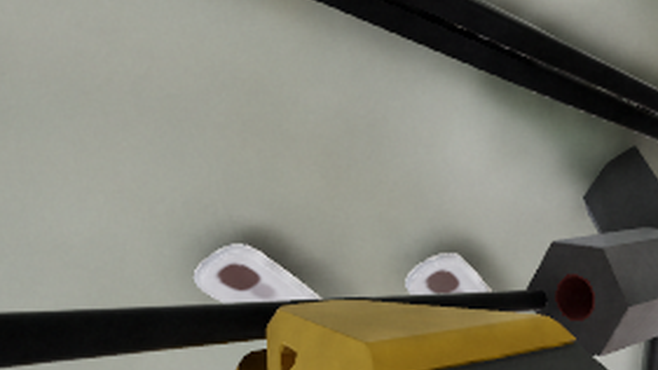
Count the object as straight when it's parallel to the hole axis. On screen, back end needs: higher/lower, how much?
Lower, 5°
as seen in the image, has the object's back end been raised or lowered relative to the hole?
it's been raised.
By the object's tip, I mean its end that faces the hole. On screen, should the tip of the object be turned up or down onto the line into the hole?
up
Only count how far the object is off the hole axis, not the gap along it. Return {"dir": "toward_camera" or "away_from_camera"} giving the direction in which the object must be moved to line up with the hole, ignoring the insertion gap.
{"dir": "toward_camera"}
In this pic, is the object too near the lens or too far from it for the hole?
Too far
